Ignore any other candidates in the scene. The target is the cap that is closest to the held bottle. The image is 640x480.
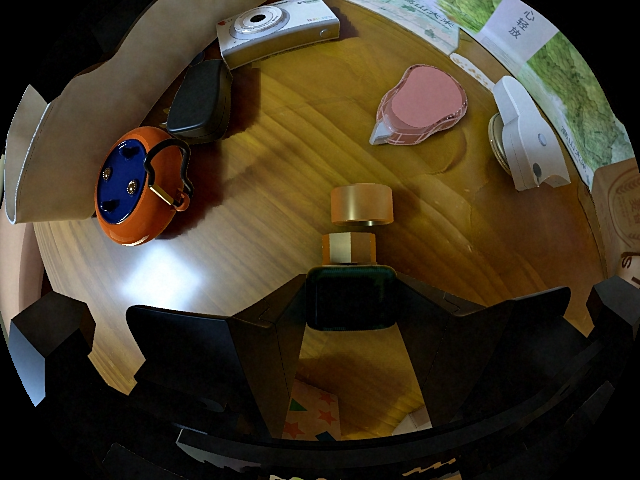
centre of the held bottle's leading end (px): (348, 234)
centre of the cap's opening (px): (362, 223)
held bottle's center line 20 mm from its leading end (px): (349, 276)
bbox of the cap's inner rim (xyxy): [335, 220, 389, 225]
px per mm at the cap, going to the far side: 0.2
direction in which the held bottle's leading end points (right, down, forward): [0.00, -0.99, 0.10]
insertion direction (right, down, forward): [-0.02, -1.00, 0.02]
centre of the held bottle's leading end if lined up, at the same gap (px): (362, 234)
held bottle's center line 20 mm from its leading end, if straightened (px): (349, 275)
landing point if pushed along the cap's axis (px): (348, 223)

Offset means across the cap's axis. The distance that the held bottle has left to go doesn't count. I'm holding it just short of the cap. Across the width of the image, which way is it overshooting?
To the left.

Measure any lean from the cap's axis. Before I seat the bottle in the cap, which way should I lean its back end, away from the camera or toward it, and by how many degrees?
Away from the camera, by 5 degrees.

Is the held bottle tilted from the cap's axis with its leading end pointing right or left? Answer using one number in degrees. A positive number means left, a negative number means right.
0

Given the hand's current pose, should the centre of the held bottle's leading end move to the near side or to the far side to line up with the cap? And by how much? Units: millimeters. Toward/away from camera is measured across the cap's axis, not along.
Can't tell exactly from this view: somewhere between 17.0 mm to the near side and 6.0 mm to the far side. I'd look again from closer, or from another side.
